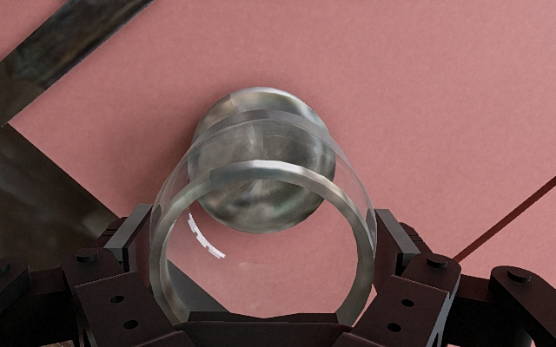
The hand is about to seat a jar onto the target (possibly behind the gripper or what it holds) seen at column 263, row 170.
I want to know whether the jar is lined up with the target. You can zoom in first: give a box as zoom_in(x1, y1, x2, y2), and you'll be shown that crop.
zoom_in(70, 80, 330, 340)
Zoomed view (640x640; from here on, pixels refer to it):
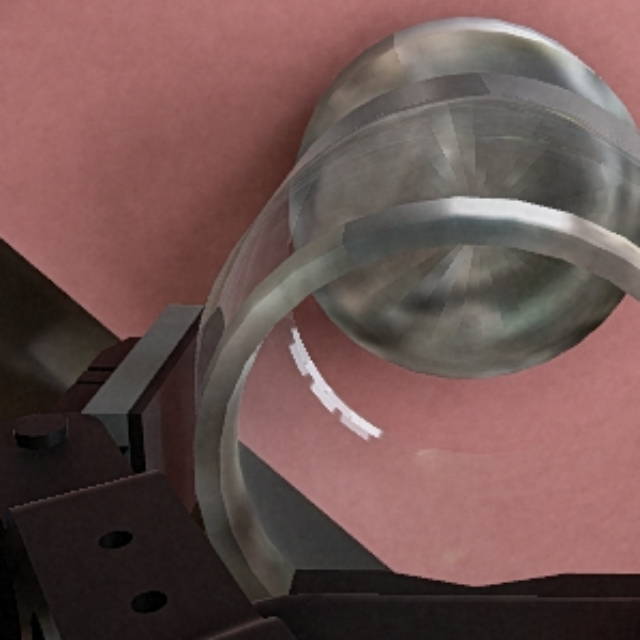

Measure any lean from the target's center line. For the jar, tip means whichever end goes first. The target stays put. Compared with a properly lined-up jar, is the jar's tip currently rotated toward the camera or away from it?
The tip is rotated 2° away from the camera.

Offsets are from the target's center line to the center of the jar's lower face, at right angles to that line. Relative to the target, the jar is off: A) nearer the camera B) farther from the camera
B

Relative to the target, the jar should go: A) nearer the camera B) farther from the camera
A

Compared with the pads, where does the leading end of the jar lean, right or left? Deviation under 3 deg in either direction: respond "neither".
neither

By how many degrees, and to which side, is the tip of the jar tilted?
6° to the right

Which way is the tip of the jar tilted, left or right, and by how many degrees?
Right, 6 degrees

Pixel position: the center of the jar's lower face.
(481, 284)

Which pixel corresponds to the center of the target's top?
(476, 222)

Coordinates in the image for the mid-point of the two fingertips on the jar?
(478, 366)

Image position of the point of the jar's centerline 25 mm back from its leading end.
(478, 344)

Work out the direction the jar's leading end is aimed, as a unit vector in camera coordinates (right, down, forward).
[-0.01, -0.32, 0.95]

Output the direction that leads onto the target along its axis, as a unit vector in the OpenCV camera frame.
[-0.12, -0.32, 0.94]

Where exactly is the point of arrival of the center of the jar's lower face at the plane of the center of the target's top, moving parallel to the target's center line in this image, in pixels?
(475, 258)
